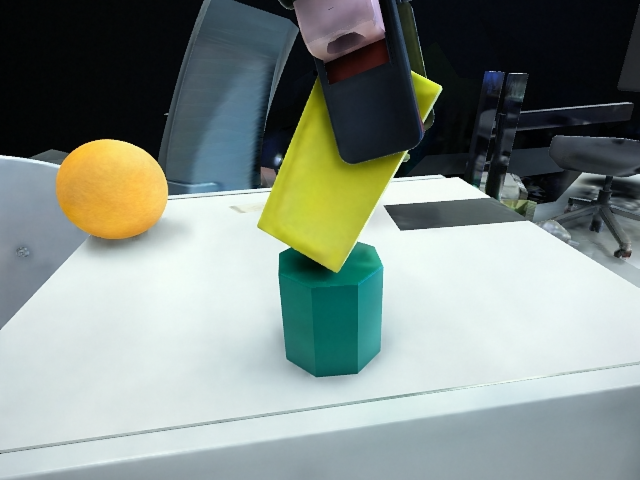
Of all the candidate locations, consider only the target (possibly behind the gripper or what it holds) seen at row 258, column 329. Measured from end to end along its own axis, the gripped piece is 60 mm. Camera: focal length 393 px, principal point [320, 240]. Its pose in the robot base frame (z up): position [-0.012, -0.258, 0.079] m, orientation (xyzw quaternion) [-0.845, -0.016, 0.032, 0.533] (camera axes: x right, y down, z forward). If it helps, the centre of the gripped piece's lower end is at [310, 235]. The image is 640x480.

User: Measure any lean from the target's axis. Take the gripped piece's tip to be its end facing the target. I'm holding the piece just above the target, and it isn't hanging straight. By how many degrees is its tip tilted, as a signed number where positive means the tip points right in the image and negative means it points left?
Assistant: -26°
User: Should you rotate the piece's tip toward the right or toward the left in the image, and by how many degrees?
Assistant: Toward the right, 26°
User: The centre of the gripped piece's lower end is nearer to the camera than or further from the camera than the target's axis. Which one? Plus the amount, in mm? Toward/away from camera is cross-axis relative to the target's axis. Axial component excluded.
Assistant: 3 mm nearer
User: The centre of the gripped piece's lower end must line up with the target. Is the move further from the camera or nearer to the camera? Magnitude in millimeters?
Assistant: 3 mm further
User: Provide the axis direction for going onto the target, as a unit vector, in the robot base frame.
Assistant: [0.00, 0.00, -1.00]
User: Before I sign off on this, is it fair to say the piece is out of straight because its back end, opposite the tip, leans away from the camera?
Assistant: No
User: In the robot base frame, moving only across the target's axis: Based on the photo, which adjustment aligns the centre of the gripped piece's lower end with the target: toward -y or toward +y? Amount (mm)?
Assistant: 4 mm +y
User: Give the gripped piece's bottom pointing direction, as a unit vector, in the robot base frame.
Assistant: [-0.44, 0.03, -0.90]
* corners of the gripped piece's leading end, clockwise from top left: [255, 227], [289, 203], [357, 241], [336, 274]
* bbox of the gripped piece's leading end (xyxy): [255, 203, 357, 274]
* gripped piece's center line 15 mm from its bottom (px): [328, 198]
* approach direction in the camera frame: [0.04, 0.90, 0.43]
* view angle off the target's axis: 62 degrees
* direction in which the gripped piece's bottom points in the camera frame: [-0.40, 0.80, 0.44]
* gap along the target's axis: 11 mm
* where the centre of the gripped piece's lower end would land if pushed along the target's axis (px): [312, 263]
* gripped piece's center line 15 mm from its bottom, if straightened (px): [308, 194]
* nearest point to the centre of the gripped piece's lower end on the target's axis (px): [328, 230]
